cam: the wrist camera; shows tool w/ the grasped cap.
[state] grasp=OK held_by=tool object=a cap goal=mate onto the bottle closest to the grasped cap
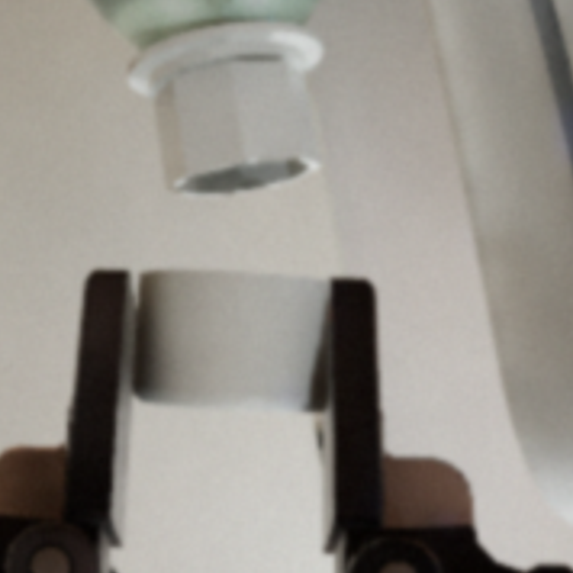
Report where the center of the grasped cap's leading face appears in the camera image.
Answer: [238, 282]
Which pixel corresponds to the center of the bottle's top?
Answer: [245, 178]
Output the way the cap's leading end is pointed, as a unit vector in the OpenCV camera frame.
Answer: [0.04, -0.94, 0.33]
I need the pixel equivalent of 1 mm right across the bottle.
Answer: 6.4
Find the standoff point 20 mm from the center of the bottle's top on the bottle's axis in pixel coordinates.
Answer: [265, 304]
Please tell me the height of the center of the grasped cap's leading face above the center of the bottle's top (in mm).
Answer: 16.2 mm
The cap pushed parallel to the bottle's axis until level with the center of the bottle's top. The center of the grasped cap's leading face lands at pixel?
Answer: [222, 179]
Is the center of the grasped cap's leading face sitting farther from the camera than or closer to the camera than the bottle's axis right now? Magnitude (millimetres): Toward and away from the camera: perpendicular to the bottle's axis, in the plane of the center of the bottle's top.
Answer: Can't tell exactly from this view: probably between 11.0 mm closer and 0.0 mm. A closer look or another angle would help.
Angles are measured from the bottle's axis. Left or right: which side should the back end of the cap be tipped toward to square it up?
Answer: Right
